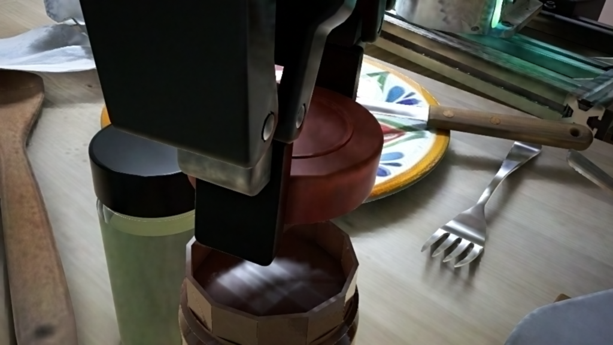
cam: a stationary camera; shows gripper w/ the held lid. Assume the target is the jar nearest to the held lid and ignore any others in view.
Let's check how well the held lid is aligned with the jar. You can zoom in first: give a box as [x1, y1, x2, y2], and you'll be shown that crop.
[140, 5, 480, 345]
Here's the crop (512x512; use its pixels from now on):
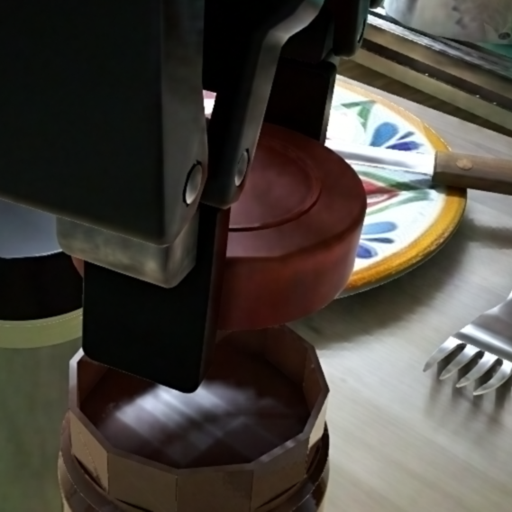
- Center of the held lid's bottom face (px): [213, 241]
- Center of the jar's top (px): [198, 376]
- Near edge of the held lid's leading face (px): [210, 332]
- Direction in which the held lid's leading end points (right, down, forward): [-0.10, 0.82, 0.56]
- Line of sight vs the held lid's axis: 56 deg
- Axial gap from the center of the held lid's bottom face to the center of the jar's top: 18.1 mm
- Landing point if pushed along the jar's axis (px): [210, 314]

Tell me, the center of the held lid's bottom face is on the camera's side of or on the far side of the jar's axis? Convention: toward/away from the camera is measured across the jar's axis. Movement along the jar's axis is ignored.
Far side

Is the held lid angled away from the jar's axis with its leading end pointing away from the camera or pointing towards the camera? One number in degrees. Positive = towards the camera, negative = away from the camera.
-1

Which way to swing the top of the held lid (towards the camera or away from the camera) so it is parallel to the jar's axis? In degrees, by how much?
Away, 1 deg
